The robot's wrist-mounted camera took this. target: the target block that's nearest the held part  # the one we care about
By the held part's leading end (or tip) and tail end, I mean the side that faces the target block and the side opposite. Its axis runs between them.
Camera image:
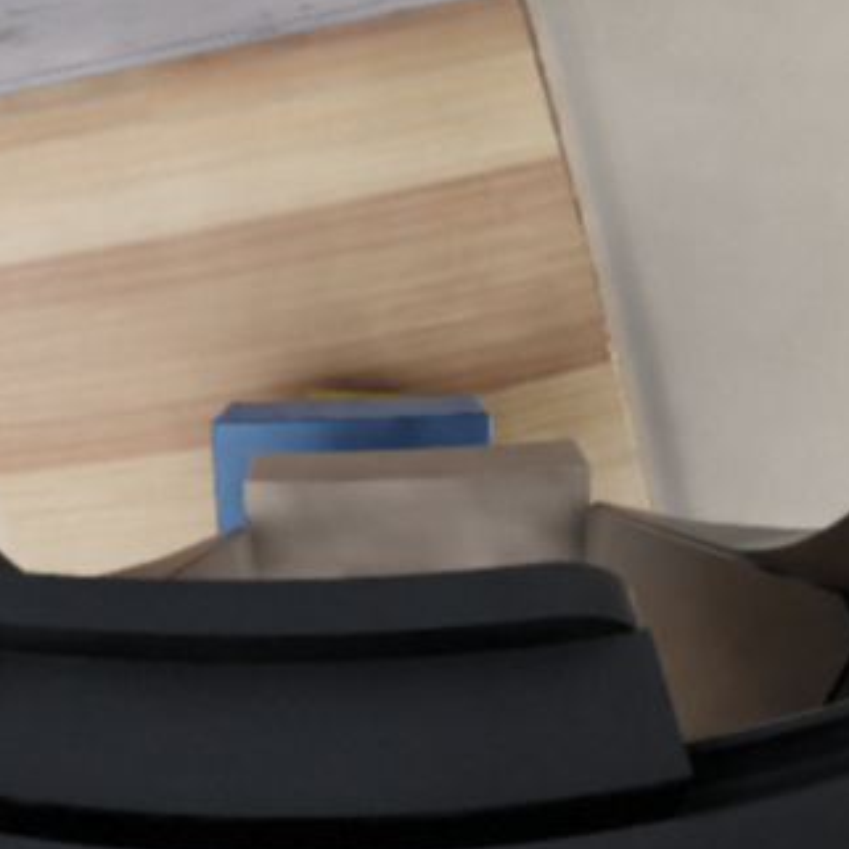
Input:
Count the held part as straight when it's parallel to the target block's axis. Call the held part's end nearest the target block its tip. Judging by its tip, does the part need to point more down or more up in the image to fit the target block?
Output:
down
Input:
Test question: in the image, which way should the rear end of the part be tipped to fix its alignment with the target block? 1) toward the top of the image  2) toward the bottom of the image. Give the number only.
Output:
1
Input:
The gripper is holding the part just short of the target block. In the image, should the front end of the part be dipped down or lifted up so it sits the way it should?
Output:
down
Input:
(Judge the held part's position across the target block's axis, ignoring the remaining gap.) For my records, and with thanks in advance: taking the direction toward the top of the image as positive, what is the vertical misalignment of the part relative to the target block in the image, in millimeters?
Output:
-1 mm
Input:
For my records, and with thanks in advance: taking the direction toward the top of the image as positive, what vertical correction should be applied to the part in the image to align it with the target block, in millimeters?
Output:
+1 mm
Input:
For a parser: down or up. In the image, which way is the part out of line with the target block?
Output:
down
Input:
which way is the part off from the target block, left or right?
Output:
right
